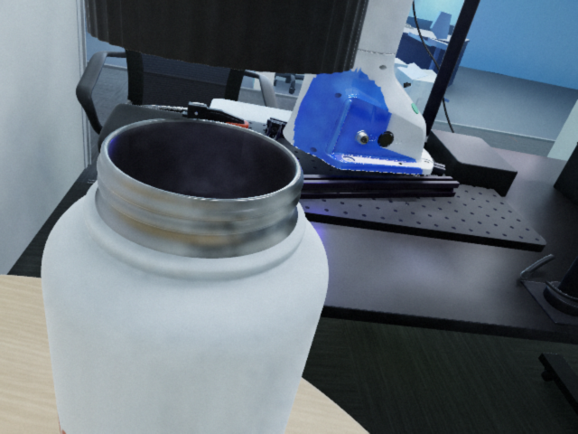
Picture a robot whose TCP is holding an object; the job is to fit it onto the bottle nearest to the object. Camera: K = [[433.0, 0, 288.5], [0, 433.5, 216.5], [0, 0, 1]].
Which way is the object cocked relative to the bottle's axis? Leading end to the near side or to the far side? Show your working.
If it were straight, the object would be seen about 80° from end-on
It's seen about 83° from end-on
Its tail end leans 83 - 80 = 3° to the far side, so its leading end points to the near side
Answer: Near side
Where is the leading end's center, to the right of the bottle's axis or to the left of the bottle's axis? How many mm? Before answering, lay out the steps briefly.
Leading end at (227, 45), bottle at (206, 152)
Gap along the axis ≈ 29.8 mm
Pushed straight on, it lands at (215, 148)
Its miss has a component of 8.6 px right
Scale that way ≈ 3.43 px/mm
Offset = 8.6 / 3.43 = 2.5 mm
Answer: Right, 2.5 mm
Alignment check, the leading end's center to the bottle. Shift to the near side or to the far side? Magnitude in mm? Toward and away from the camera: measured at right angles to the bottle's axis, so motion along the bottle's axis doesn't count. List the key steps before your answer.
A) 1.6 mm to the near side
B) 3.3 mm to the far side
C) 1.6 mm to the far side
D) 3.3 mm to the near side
Leading end at (227, 45), bottle at (206, 152)
Gap along the axis ≈ 29.8 mm
Pushed straight on, it lands at (215, 148)
Its miss has a component of 4.4 px to the far side
Scale that way ≈ 1.33 px/mm
Offset = 4.4 / 1.33 = 3.3 mm
Answer: D
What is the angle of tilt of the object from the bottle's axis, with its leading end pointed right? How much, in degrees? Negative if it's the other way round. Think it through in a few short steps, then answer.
Leading end at (227, 45)
10 mm back along its center line: (230, 4)
If it were straight, that would be at (232, 4)
The difference has a component of 1.7 px left
At about 3.99 px/mm, that's 1.7 / 3.99 = 0.4 mm
Its tail end leans asin(0.4 / 10) = 2° that way, so its leading end points right
Answer: +2
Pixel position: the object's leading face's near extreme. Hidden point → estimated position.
(226, 68)
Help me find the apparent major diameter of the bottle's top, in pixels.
203 px
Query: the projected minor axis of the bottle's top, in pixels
81 px
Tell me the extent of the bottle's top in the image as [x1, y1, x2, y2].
[100, 117, 301, 201]
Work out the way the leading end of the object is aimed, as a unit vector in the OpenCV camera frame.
[-0.14, 0.88, 0.46]
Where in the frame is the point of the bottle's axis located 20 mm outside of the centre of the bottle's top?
(213, 84)
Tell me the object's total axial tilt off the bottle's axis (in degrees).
4°
